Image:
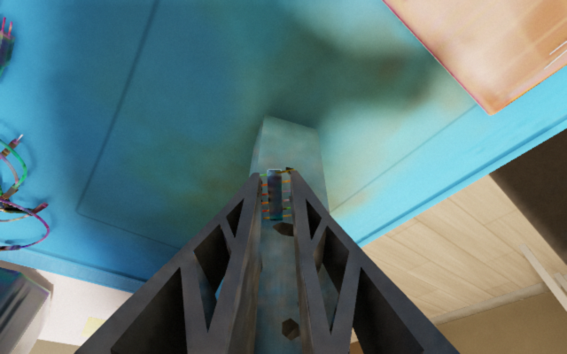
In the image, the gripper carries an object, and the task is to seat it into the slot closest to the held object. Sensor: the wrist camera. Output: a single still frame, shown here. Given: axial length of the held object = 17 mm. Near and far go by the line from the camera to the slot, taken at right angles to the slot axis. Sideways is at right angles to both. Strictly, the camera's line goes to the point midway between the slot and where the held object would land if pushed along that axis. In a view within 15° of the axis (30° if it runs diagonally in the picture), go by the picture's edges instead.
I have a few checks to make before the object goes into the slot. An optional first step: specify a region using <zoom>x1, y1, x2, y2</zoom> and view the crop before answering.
<zoom>210, 130, 340, 260</zoom>
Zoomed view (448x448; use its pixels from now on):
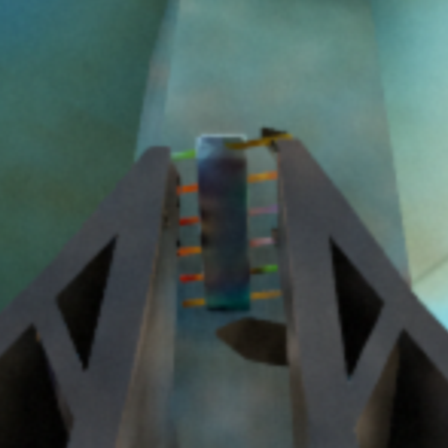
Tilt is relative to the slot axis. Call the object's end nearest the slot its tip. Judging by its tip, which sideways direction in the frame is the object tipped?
Right
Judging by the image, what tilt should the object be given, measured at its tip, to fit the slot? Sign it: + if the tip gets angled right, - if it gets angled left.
-17°
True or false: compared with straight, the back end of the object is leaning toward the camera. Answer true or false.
true
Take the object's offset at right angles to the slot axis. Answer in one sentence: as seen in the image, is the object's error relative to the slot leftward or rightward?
Its error is leftward.
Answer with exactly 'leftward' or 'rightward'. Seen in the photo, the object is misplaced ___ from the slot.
leftward
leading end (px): [236, 306]
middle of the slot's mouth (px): [275, 343]
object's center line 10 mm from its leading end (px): [234, 215]
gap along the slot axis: 0.0030 m
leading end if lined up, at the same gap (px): [288, 321]
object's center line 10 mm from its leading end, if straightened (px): [278, 220]
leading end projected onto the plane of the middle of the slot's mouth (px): [225, 328]
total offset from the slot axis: 0.0043 m
